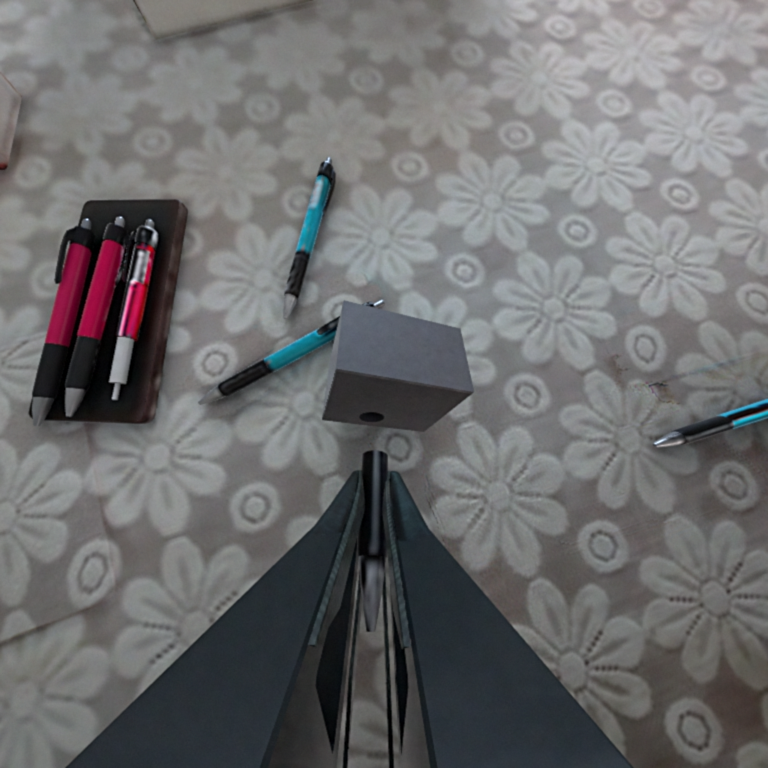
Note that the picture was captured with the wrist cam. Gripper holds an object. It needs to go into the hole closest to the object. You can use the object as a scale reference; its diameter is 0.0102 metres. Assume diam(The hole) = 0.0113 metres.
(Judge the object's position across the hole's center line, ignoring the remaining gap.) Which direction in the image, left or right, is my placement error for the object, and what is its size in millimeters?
Right, 1.6 mm
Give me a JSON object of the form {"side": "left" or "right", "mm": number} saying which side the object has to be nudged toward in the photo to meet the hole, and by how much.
{"side": "left", "mm": 1.6}
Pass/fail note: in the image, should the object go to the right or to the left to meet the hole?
To the left
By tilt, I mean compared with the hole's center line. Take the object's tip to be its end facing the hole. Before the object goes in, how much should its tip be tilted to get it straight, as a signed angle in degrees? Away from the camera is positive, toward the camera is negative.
-8.9°
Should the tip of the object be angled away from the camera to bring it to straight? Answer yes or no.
no
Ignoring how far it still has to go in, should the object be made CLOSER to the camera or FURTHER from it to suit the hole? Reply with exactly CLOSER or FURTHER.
FURTHER
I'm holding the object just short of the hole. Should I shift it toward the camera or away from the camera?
I should shift it away from the camera.
